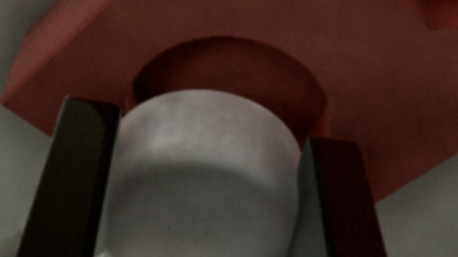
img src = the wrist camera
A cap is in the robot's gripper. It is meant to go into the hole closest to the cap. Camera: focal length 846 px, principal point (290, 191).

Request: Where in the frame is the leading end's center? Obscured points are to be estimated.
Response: (205, 167)
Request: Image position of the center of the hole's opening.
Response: (227, 122)
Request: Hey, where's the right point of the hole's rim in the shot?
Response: (328, 133)
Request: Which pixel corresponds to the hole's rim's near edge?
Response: (237, 36)
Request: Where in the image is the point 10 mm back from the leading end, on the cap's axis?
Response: (199, 218)
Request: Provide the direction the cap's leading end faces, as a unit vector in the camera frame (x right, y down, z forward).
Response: [0.01, -0.70, 0.72]
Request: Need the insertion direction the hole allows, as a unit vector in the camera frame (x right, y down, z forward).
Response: [0.00, -0.70, 0.71]
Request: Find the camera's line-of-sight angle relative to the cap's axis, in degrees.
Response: 43 deg
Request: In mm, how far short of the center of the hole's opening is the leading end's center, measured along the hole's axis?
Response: 5.2 mm
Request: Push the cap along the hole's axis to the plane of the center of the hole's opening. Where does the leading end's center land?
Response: (207, 142)
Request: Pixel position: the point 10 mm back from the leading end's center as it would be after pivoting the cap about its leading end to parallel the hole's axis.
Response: (199, 218)
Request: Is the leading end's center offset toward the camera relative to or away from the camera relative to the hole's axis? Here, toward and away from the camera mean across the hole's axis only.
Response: Away
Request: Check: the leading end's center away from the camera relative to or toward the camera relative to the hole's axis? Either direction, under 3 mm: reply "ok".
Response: Away
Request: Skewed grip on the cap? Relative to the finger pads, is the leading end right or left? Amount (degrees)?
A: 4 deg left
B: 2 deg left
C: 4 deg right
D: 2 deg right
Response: D
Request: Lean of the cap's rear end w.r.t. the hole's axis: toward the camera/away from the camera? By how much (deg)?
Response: 0 deg
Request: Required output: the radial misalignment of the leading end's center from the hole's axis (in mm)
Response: 4.9 mm
